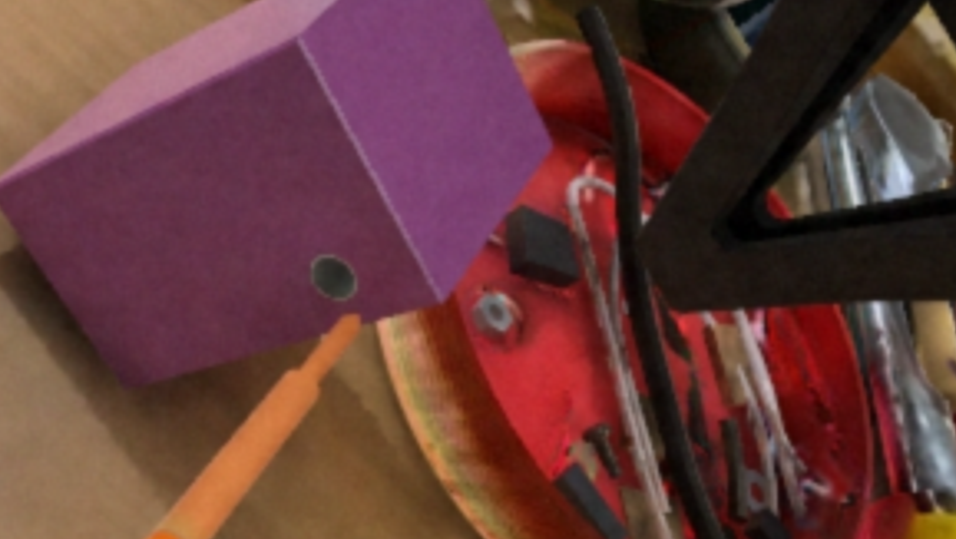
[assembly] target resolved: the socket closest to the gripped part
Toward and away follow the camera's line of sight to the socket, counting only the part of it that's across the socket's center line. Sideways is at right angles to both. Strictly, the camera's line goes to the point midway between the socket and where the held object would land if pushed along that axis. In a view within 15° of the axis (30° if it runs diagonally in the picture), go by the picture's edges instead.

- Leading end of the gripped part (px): (357, 316)
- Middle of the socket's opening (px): (333, 278)
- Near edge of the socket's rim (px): (344, 263)
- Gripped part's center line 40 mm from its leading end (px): (186, 528)
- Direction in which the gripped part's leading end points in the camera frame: [0.46, -0.61, 0.64]
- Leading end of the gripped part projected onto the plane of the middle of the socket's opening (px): (365, 305)

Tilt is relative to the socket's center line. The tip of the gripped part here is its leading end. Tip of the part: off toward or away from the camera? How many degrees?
Away, 3°

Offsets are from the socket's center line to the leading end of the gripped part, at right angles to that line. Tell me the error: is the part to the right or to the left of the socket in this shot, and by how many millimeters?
To the right, 5 millimeters

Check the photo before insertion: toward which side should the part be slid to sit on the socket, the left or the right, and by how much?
The left, 5 mm
